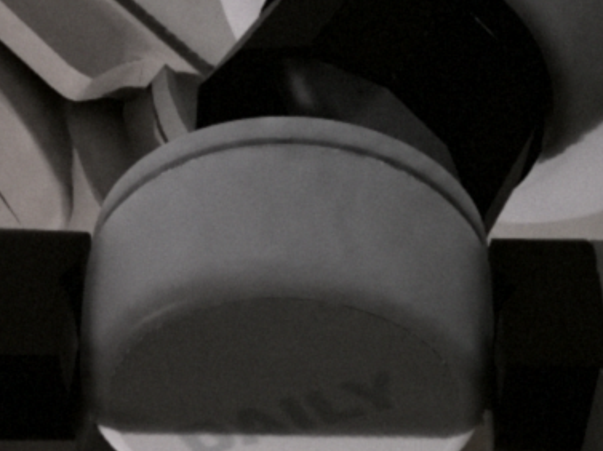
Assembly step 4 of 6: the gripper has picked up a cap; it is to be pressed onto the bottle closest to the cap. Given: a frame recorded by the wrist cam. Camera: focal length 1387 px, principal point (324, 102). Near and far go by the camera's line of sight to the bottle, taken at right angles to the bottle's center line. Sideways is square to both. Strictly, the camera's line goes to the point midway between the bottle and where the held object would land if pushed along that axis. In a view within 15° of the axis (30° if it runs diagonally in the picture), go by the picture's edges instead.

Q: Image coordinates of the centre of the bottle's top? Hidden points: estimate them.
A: (332, 178)

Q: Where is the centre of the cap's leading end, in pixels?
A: (290, 256)

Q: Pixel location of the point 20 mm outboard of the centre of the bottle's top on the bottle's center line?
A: (241, 308)

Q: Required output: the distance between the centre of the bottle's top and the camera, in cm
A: 14.7 cm

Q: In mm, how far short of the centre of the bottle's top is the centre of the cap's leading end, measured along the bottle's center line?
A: 10.0 mm

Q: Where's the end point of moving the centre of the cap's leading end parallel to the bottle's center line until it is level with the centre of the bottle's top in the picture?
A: (333, 194)

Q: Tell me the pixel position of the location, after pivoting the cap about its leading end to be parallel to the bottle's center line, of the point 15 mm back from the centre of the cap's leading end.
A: (218, 361)

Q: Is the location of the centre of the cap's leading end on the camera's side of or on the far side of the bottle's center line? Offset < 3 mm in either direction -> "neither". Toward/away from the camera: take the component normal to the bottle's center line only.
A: neither
